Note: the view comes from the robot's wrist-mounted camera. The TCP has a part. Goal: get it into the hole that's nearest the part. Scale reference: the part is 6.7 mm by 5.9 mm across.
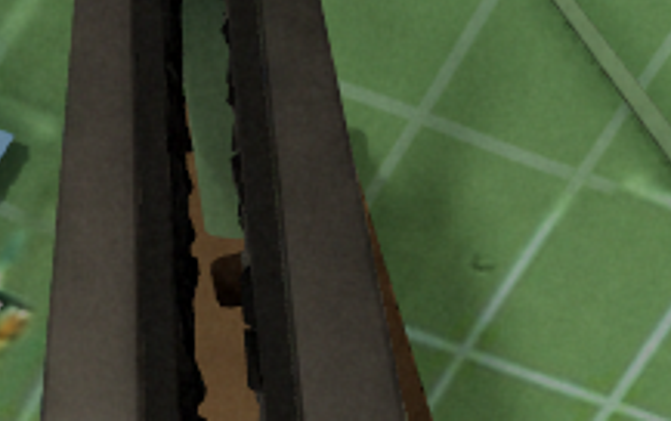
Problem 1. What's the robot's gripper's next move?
Swing the part's rear end 2° toward the viewer, pivoting on its leading end. Turn it 20° anticlockwise, as seen from its rear end. Shift the part 2.8 mm away from the viewer. Then guide it straight in.
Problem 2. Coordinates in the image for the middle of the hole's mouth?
(240, 278)
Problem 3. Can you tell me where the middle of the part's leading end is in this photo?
(230, 218)
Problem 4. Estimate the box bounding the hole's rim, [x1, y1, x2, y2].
[210, 250, 269, 308]
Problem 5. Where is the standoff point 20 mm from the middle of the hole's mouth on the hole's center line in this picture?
(235, 228)
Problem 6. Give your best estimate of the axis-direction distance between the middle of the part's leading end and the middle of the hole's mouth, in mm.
31.2 mm
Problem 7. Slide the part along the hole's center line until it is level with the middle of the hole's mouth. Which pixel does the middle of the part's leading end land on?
(237, 298)
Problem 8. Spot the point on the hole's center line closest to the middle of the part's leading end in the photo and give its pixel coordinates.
(233, 197)
